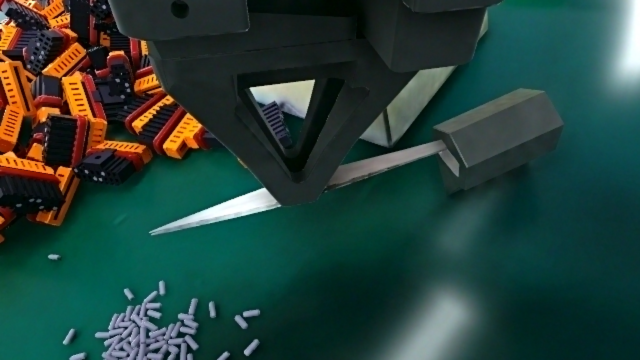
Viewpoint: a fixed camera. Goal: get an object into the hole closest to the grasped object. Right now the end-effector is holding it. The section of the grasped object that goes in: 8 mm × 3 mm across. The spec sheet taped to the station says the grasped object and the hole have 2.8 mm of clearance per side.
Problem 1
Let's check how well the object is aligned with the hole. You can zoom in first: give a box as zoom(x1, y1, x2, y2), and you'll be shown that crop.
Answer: zoom(390, 80, 510, 200)
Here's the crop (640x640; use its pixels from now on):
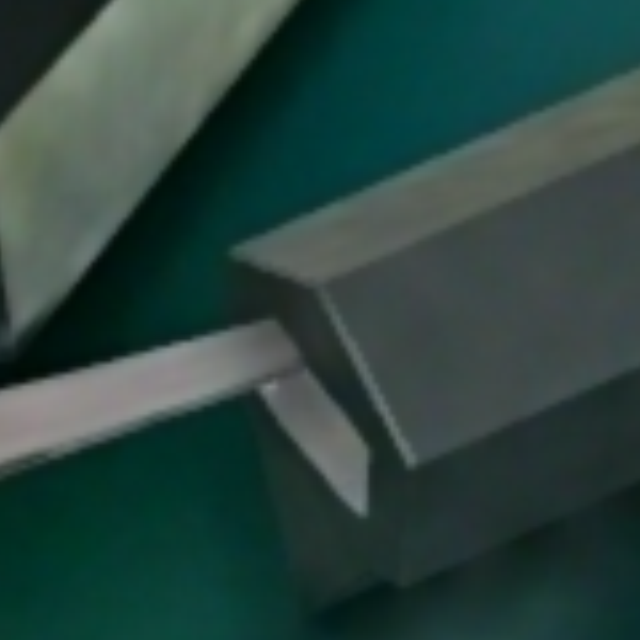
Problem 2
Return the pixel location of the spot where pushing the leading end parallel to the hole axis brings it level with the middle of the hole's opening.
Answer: [292, 343]
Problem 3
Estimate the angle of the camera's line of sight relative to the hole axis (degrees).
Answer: 70°
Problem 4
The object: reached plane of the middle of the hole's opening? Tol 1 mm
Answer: yes
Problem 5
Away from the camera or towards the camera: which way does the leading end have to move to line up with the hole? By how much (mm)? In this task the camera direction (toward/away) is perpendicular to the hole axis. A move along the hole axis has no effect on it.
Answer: away, 3 mm
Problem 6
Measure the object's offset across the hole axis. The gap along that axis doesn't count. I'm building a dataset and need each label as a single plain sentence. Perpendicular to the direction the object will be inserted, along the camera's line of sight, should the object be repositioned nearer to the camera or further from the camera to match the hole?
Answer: It should be repositioned further from the camera.
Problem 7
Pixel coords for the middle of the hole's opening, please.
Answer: [310, 417]
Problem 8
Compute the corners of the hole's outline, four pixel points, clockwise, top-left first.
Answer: [264, 325], [361, 440], [357, 511], [263, 397]
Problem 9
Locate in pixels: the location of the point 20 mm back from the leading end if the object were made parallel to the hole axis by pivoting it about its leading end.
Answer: [51, 450]
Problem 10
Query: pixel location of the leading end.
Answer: [288, 344]
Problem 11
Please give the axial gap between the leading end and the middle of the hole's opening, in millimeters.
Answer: 0 mm
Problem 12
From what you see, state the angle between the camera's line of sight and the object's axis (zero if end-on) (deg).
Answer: 69°
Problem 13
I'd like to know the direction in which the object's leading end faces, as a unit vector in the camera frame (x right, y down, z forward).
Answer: [0.96, -0.29, 0.05]
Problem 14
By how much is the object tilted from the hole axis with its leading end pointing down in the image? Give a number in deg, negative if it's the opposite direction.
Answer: 7
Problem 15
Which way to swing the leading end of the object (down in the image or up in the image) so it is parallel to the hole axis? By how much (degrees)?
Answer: up, 7°
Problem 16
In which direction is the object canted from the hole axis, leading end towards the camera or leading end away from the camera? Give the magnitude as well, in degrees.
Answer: away, 1°
